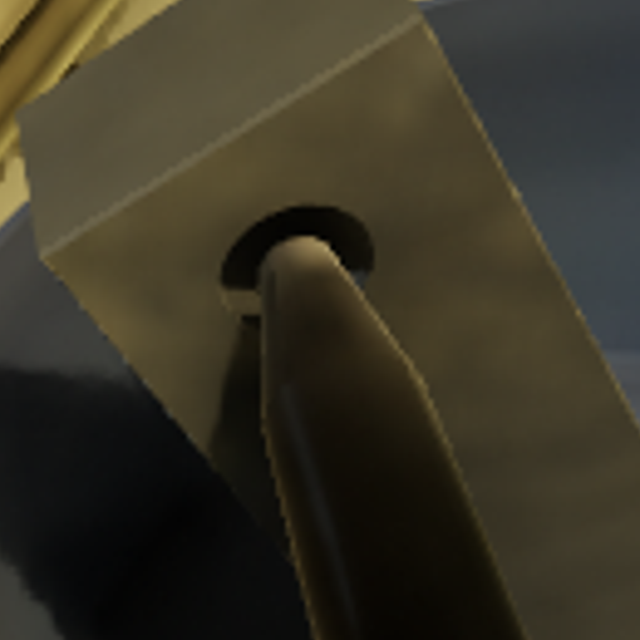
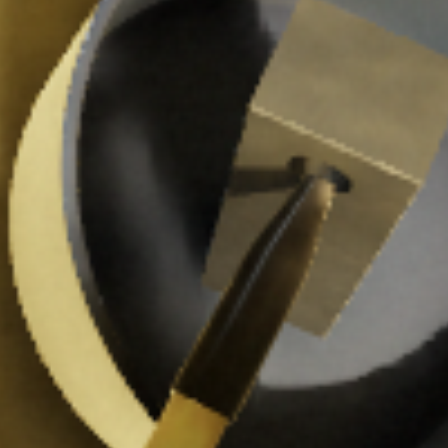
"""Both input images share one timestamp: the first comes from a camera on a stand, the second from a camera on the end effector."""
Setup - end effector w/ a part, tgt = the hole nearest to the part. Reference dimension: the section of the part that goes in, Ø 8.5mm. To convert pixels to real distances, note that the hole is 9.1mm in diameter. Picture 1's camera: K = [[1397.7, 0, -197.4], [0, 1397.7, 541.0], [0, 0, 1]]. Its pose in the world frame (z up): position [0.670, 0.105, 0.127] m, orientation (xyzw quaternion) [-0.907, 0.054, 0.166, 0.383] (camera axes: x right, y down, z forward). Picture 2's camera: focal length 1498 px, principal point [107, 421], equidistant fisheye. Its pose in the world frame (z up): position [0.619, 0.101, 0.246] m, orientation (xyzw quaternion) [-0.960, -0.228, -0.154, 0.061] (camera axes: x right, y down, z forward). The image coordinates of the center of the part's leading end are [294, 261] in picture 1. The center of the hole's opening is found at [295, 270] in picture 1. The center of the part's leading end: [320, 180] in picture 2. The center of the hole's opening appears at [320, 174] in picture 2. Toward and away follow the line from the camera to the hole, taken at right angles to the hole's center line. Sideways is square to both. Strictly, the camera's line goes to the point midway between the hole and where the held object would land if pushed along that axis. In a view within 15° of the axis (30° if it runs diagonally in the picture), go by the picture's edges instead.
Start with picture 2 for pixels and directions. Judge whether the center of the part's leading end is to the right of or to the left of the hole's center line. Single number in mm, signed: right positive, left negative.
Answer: 0

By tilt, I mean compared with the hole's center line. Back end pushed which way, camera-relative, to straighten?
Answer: Toward the camera.

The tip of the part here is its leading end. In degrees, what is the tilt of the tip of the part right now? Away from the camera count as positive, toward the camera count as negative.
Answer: -7°

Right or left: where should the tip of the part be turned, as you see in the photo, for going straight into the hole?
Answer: left

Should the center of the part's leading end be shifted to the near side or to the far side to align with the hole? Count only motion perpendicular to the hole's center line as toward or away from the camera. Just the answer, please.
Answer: Far side

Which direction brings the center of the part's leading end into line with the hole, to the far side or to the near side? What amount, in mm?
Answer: 2 mm to the far side

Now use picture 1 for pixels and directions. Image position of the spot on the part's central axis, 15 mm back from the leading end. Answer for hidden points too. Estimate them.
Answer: [355, 448]

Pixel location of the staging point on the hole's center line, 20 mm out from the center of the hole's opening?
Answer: [383, 491]

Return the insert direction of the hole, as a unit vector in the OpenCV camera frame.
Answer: [0.03, -0.70, 0.71]

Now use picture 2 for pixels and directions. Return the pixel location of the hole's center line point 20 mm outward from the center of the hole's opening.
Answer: [261, 305]

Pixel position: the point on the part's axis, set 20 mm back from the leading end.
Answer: [251, 312]

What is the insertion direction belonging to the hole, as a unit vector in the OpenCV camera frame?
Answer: [0.42, -0.89, 0.19]

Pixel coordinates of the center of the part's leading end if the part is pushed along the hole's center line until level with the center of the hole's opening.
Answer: [325, 171]

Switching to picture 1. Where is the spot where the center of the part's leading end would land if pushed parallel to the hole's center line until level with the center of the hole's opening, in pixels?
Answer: [288, 247]
